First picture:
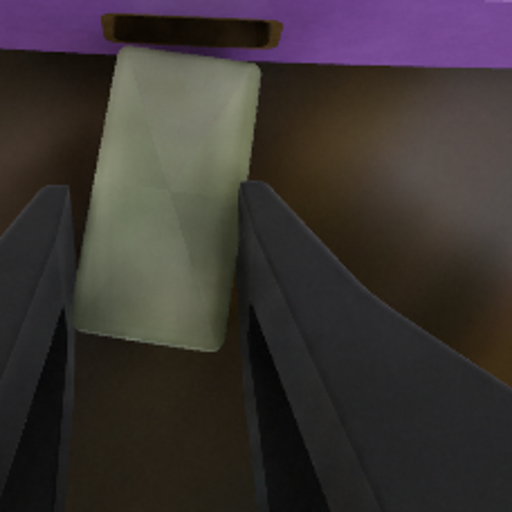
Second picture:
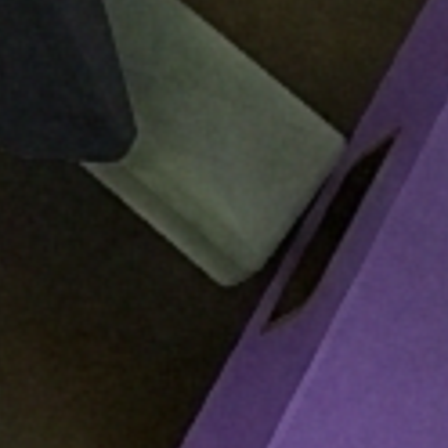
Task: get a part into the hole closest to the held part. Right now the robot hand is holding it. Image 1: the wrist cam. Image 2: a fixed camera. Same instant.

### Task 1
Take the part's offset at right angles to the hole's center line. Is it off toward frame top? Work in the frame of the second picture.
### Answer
No
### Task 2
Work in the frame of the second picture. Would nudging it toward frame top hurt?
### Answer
No
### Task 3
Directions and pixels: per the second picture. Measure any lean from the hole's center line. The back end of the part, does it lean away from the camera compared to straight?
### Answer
Yes
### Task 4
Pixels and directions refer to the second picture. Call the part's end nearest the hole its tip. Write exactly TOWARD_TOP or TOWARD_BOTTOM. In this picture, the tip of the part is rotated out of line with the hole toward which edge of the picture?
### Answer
TOWARD_BOTTOM
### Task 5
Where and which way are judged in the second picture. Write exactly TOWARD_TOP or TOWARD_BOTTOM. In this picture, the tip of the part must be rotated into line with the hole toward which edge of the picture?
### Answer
TOWARD_TOP
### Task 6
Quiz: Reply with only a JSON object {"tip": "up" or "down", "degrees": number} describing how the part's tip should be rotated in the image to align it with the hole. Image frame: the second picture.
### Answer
{"tip": "up", "degrees": 5}
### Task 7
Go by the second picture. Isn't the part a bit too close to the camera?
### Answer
No
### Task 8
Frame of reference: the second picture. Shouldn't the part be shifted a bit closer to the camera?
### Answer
Yes
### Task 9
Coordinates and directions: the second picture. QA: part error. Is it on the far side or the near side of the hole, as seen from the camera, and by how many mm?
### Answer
Far side, 2 mm
